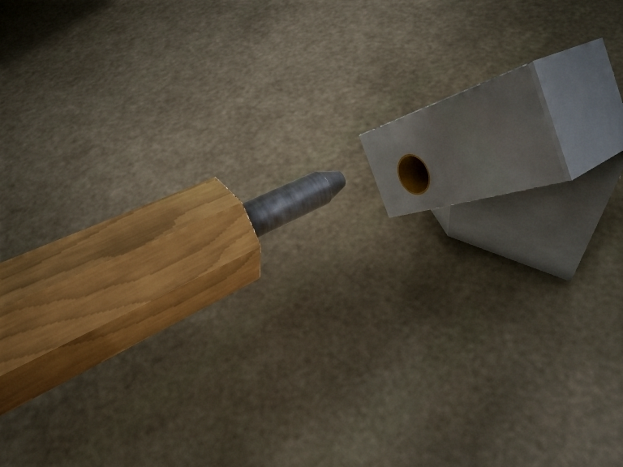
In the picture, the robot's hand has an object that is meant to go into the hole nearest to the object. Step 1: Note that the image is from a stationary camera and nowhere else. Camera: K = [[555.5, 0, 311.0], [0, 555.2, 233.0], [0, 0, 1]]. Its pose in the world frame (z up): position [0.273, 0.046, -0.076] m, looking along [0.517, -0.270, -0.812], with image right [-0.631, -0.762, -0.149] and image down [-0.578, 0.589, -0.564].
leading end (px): (340, 178)
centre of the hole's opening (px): (413, 174)
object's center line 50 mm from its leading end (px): (142, 270)
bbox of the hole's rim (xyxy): [398, 155, 428, 192]
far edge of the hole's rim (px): (400, 179)
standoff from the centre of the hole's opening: 23.9 mm
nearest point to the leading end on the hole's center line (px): (345, 204)
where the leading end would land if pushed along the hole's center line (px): (409, 150)

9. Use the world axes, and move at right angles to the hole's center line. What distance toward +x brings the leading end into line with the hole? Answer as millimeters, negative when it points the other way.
-3.3

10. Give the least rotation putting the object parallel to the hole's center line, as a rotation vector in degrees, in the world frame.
[3, 0, 0]

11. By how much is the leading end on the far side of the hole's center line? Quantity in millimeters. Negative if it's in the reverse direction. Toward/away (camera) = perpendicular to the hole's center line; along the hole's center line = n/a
-2.0

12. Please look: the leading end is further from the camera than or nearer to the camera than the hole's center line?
nearer

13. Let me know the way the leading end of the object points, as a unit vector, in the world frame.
[0.00, -0.96, -0.30]

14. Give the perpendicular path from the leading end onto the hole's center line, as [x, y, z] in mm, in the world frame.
[-3.3, 1.9, -5.1]

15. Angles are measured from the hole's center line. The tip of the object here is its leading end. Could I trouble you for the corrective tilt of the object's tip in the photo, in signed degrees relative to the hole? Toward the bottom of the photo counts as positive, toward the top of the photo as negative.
+2°

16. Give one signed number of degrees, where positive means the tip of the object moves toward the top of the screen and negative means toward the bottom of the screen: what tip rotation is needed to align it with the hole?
-2

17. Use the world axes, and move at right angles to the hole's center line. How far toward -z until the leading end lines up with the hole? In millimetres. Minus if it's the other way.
5.1

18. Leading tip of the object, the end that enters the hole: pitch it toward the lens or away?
Away

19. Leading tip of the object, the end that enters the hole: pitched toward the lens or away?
Toward the lens
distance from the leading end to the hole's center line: 6.4 mm
